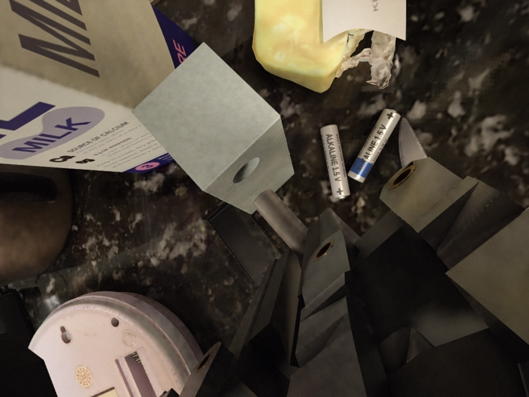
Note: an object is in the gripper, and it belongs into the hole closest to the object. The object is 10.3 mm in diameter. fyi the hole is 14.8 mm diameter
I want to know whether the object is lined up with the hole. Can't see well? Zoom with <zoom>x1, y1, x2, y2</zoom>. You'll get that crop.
<zoom>190, 120, 340, 270</zoom>
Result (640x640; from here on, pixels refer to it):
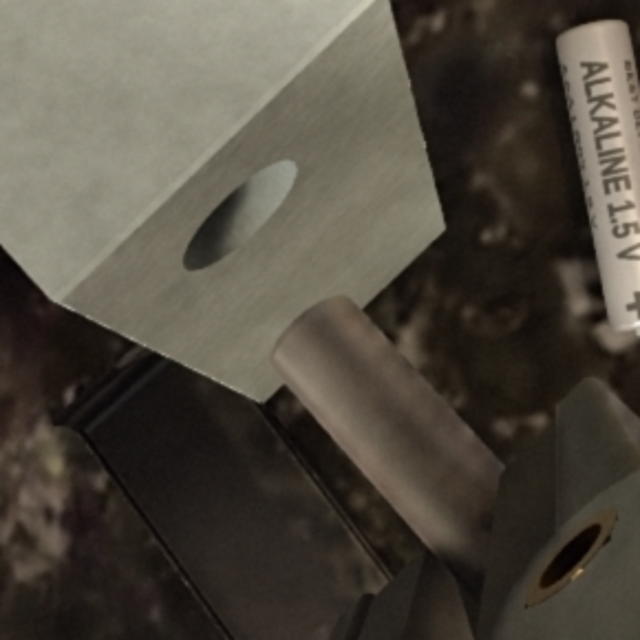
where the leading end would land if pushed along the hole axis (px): [225, 242]
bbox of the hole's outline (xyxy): [182, 160, 296, 270]
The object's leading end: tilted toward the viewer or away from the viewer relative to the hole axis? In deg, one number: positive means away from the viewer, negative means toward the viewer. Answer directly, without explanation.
6
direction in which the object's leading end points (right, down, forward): [-0.64, -0.71, 0.30]
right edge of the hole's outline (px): [295, 163]
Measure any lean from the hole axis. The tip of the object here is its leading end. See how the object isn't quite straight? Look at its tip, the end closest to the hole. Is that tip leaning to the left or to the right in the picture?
Right
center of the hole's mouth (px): [240, 216]
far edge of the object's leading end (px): [317, 338]
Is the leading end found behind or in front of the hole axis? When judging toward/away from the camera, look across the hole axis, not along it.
behind
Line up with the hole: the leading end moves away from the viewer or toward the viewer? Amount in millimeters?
2.8 mm toward
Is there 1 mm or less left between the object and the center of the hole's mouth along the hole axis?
no
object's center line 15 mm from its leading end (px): [406, 439]
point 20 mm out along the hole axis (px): [381, 362]
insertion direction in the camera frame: [-0.68, -0.71, 0.20]
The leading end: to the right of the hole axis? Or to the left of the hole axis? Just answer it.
left
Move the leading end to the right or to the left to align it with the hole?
right
